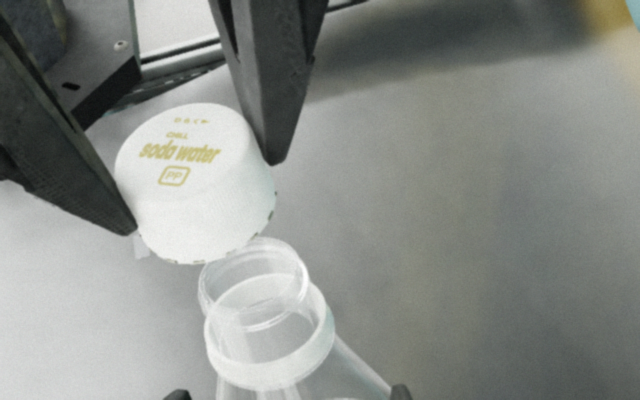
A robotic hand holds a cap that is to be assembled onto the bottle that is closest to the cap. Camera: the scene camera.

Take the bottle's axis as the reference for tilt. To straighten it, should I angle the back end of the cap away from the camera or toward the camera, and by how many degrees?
Away from the camera, 3.0 degrees

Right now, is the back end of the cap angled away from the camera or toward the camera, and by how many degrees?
Toward the camera, 3.0 degrees

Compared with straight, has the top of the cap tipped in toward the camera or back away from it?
It has tipped 3.0 degrees in toward the camera.

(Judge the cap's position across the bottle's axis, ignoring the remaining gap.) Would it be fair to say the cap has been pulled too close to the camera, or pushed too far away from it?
pulled

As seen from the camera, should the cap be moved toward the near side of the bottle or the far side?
far

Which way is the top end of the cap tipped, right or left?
It's tipped left.

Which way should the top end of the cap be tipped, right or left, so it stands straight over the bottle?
It should be tipped right.

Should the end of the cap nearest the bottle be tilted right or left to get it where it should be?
left

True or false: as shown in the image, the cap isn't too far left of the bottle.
False
